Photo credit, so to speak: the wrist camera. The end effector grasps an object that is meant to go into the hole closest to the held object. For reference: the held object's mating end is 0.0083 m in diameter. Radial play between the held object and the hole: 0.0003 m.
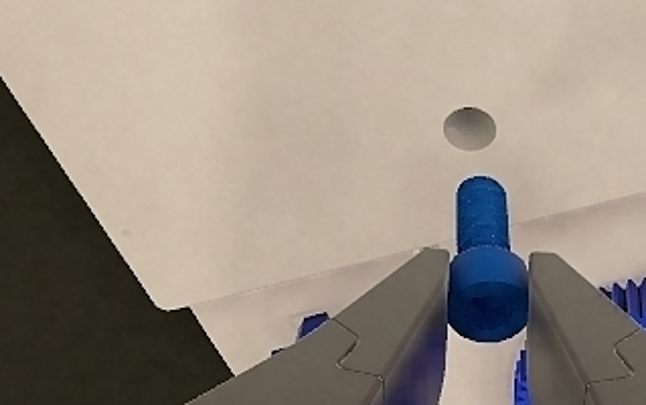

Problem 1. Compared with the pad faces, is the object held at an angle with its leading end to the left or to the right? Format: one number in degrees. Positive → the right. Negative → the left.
-3
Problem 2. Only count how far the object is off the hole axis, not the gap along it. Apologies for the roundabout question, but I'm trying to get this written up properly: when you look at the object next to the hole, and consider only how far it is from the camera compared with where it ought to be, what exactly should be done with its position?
Move it farther from the camera
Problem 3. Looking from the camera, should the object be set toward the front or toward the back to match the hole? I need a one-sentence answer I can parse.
It should be set toward the back.
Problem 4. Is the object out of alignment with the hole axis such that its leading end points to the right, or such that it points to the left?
left
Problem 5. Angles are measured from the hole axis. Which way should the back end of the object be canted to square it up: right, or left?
It should be canted left.
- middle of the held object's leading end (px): [481, 195]
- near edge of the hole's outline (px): [471, 108]
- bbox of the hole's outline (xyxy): [444, 108, 495, 151]
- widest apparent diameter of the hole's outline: 51 px
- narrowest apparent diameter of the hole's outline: 43 px
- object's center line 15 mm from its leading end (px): [484, 254]
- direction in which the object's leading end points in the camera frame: [-0.03, -0.61, 0.79]
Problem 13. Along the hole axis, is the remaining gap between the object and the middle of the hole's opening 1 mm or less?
no
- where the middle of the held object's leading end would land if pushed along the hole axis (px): [486, 123]
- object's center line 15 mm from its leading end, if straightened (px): [477, 254]
